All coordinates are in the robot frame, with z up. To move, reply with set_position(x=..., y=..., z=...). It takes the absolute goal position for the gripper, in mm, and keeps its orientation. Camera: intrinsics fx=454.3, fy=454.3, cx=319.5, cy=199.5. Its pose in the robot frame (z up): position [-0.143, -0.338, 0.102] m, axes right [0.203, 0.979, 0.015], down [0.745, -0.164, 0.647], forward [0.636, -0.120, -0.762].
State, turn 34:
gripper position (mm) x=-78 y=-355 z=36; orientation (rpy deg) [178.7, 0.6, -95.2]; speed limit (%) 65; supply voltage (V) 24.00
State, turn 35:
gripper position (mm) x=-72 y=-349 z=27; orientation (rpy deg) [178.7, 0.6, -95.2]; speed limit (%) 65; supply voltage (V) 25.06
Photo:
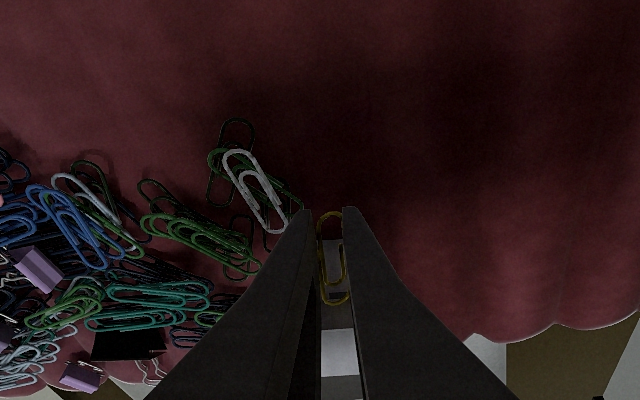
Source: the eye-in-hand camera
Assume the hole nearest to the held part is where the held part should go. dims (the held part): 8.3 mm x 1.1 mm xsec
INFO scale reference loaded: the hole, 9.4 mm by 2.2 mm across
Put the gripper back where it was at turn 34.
set_position(x=-78, y=-355, z=36)
